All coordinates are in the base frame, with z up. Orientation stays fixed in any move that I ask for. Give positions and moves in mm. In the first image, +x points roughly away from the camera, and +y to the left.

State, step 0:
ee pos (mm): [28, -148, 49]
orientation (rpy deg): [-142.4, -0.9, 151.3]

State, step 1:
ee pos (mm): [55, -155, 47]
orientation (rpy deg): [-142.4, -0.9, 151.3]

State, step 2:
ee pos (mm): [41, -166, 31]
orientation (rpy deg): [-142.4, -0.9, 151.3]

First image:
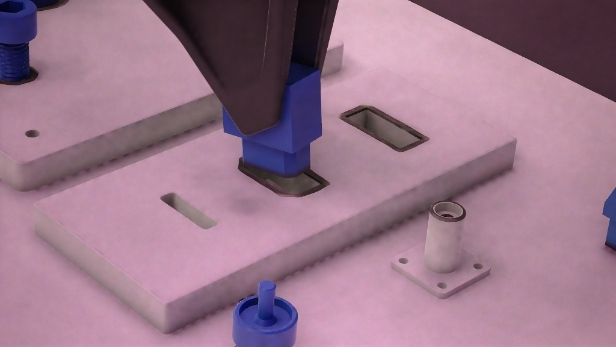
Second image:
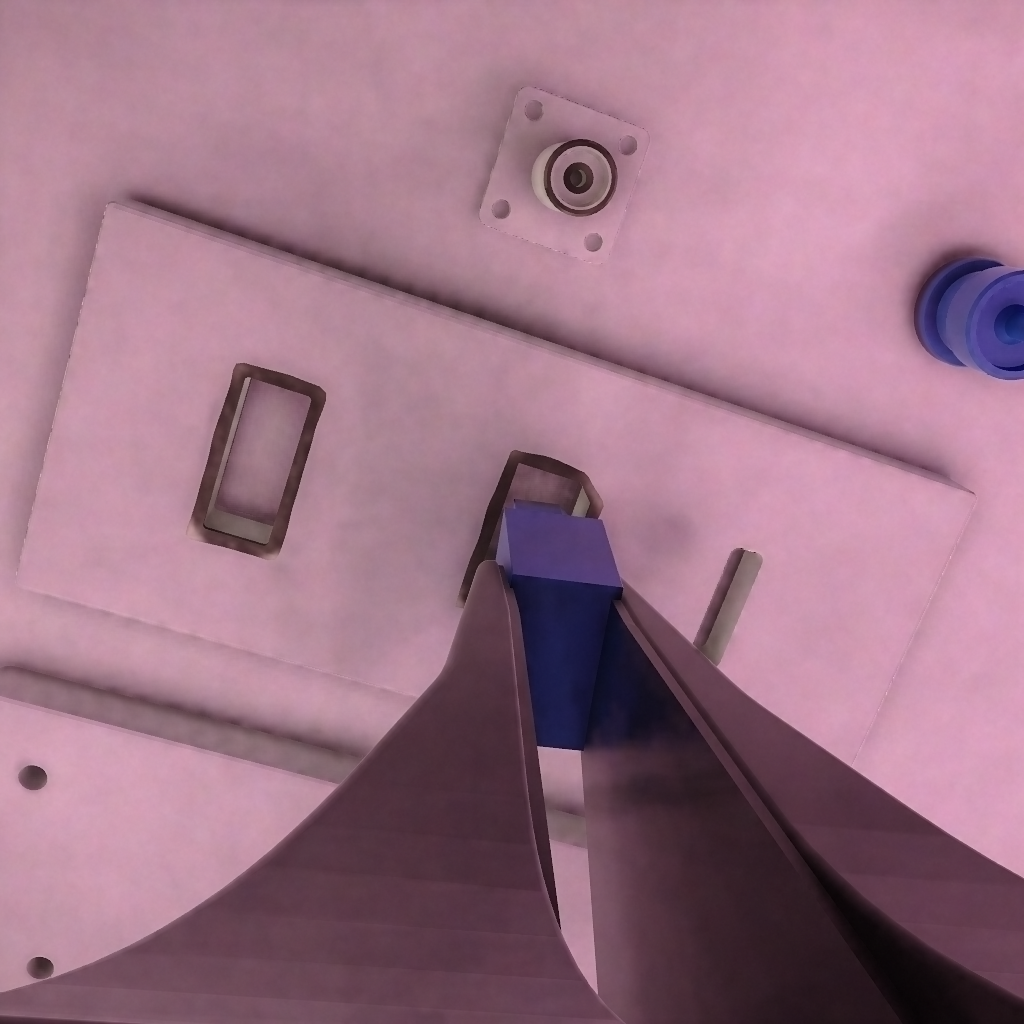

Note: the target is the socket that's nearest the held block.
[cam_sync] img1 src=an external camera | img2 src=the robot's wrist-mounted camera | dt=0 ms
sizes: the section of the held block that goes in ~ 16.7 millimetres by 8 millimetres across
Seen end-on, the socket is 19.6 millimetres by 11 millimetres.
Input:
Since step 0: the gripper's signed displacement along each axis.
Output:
[13, -18, -18]
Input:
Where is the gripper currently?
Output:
[41, -166, 31]
